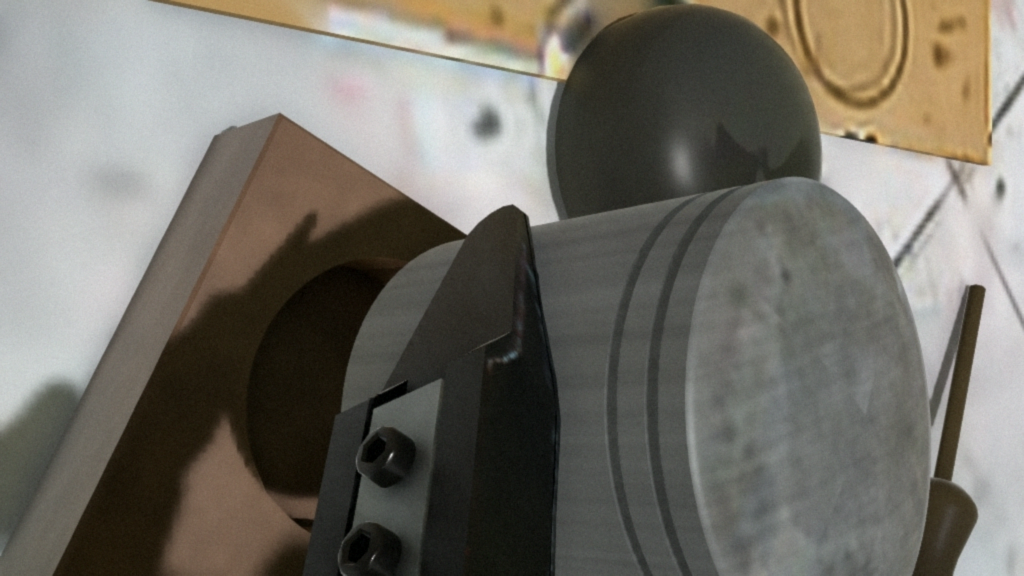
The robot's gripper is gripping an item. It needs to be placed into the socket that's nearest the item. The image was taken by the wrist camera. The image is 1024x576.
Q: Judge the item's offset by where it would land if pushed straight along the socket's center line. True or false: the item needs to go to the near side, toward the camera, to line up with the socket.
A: False
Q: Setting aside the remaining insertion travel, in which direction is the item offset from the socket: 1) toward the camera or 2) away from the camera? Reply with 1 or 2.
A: 1
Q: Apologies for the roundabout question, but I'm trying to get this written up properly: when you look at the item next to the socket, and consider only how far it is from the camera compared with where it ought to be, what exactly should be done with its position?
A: Move it farther from the camera
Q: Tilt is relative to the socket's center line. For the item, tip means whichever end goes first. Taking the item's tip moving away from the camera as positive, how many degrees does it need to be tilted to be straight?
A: 8°
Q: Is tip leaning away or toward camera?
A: toward
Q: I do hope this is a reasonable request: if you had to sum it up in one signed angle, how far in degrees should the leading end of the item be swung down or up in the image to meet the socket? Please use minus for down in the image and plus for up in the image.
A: +6°
